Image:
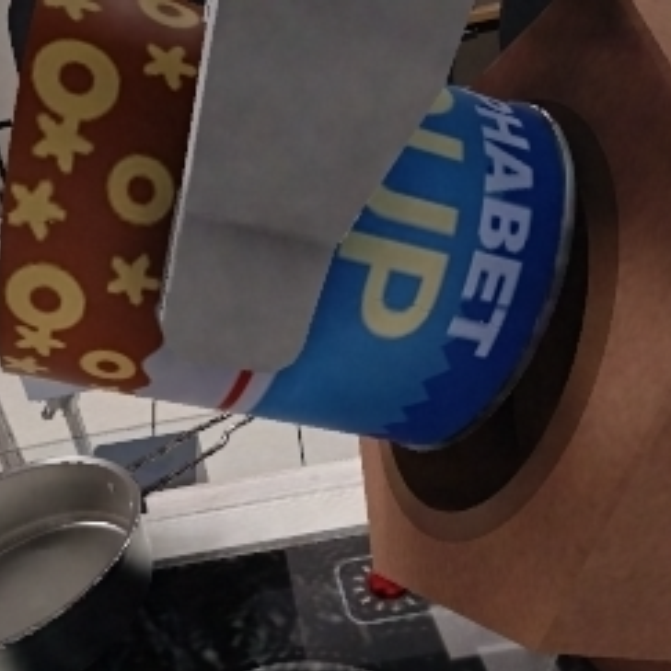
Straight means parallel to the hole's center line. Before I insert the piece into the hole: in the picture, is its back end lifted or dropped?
Lifted

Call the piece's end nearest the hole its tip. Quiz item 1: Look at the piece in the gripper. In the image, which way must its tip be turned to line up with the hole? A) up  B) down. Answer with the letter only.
A

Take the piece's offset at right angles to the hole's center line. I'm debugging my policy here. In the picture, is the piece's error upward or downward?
Upward

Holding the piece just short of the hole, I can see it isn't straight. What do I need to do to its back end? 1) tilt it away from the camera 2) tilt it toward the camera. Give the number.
1

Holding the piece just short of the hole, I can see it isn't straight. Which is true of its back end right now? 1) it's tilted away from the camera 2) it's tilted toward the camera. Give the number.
2

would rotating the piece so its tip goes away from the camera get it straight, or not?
no

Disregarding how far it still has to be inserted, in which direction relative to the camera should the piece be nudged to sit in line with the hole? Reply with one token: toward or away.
toward
